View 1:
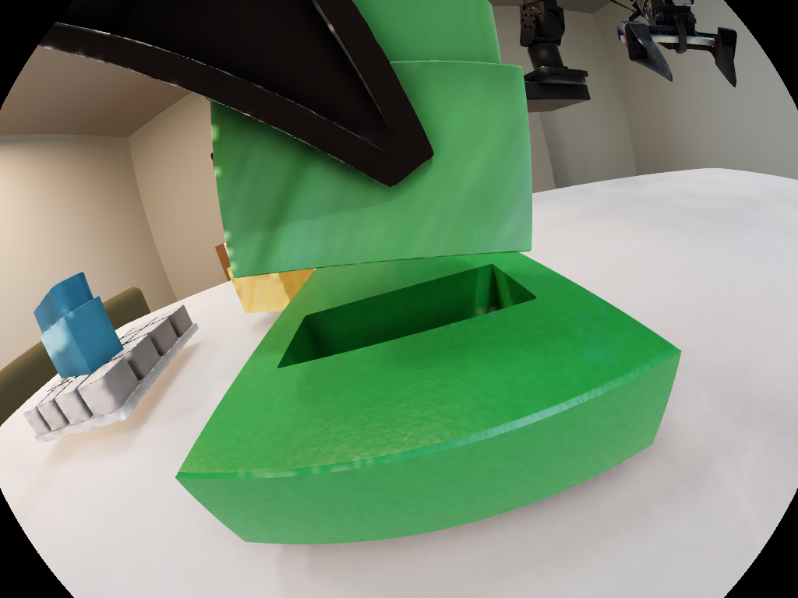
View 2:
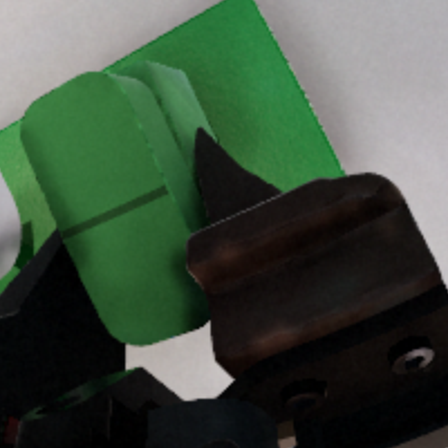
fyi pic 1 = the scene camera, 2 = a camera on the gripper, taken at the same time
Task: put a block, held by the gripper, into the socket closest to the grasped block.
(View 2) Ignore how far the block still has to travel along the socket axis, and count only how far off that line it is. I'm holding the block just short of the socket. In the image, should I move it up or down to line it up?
down
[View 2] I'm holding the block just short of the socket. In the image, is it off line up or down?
up
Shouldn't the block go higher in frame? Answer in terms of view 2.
No
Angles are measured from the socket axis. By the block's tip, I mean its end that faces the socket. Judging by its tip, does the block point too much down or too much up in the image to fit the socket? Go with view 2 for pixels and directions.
down
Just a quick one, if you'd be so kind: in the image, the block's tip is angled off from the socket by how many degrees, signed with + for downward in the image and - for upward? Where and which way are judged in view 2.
+10°
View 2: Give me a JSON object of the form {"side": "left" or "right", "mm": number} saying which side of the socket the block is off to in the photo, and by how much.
{"side": "right", "mm": 2.9}
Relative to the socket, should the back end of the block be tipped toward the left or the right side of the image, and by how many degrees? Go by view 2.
Toward the right side, 5 degrees
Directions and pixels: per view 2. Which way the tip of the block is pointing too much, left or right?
It points too much to the right.
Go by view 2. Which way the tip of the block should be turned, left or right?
It should be turned to the left.
